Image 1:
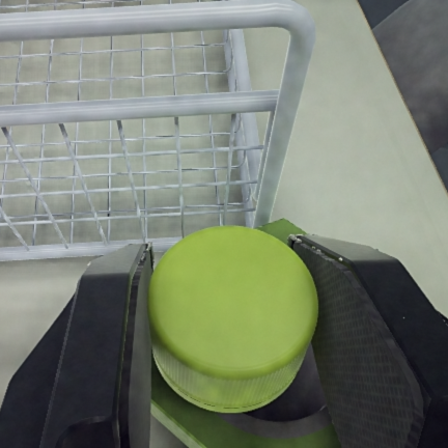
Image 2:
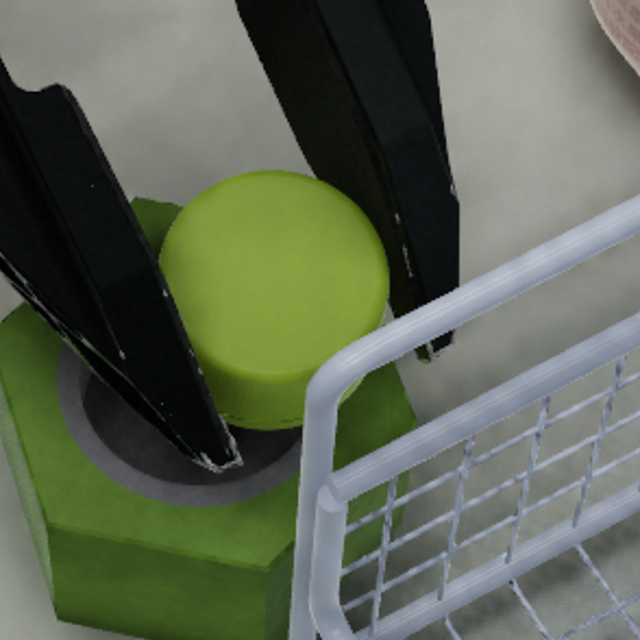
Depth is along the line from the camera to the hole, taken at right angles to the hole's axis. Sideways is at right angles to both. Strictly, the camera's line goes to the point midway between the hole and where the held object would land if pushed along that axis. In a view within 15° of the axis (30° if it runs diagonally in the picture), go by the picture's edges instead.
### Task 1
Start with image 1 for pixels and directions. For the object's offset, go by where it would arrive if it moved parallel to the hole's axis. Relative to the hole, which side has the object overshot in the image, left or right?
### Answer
Left

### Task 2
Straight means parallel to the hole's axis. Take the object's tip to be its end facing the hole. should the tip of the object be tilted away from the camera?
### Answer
yes

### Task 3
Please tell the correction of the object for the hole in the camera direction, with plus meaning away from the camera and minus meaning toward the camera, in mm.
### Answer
+4.1 mm
